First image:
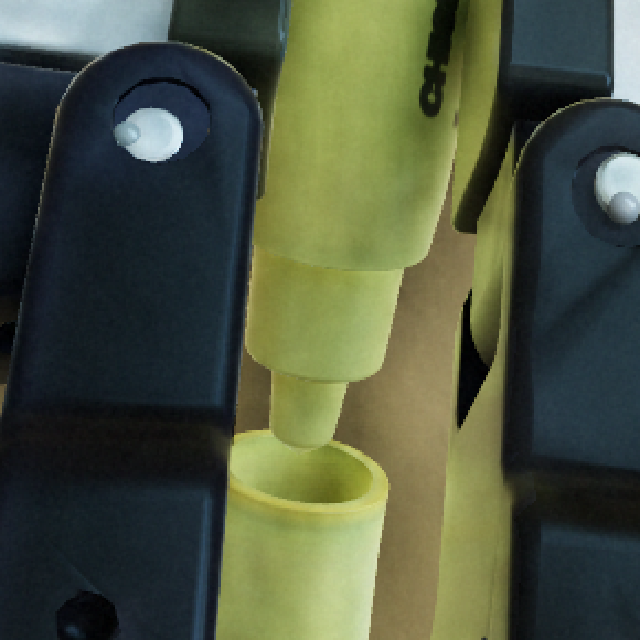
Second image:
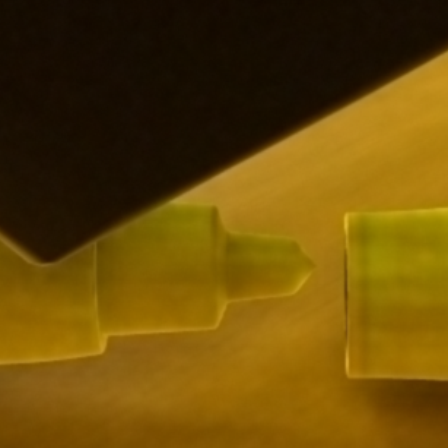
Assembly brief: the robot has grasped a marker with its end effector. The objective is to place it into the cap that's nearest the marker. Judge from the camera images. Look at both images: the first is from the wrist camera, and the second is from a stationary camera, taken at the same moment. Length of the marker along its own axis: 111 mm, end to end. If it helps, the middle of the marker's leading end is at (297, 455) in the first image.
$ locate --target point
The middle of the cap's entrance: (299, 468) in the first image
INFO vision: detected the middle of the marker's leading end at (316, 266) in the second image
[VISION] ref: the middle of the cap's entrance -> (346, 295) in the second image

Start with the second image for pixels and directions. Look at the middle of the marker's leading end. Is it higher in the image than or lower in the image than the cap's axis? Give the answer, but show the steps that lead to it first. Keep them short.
Leading end at (316, 266), cap at (346, 295)
Gap along the axis ≈ 2.8 mm
Pushed straight in, it lands at (346, 265)
Its miss has a component of 29.6 px toward the top of the picture
Scale that way ≈ 10.88 px/mm
Offset = 29.6 / 10.88 = 2.7 mm
Final answer: Higher

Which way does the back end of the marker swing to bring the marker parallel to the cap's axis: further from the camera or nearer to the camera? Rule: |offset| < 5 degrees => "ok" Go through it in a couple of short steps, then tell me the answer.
If it were straight, the marker would be seen about 90° from end-on
It's seen about 88° from end-on
Its back end leans 90 - 88 = 2° nearer to the camera, so its leading end points further from the camera
Final answer: ok

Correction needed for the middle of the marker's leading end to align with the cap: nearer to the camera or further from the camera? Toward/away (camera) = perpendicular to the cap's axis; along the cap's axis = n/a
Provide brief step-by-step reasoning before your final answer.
The second image: leading end at (316, 266), cap at (346, 295)
The first image: leading end at (297, 455), cap at (299, 468)
Let g be the gap along the axis, d the offset away from the second image's camera, and s the offset downward in the second image
s ≈ -2.7 mm
In the second image it looks 2.7 mm out along the axis: 1.0 g + 0.02 d = 2.7
In the first image it looks -0.4 mm across the axis (right is positive): 0.83 d - 0.56 s = -0.4
Solving: g = 2.7 mm, d = -2.3 mm
Final answer: Further
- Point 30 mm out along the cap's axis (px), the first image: (363, 128)
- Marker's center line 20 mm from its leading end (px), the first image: (333, 225)
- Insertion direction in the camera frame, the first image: [-0.18, 0.96, 0.21]
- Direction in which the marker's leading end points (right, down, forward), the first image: [-0.15, 0.96, 0.23]
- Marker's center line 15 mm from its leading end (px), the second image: (149, 266)
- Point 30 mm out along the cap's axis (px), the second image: (16, 298)
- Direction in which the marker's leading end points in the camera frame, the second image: [0.99, 0.00, 0.12]
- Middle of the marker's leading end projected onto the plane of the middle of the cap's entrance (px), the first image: (291, 486)

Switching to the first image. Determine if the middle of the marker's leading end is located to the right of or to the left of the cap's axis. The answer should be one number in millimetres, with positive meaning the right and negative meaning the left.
-0.4
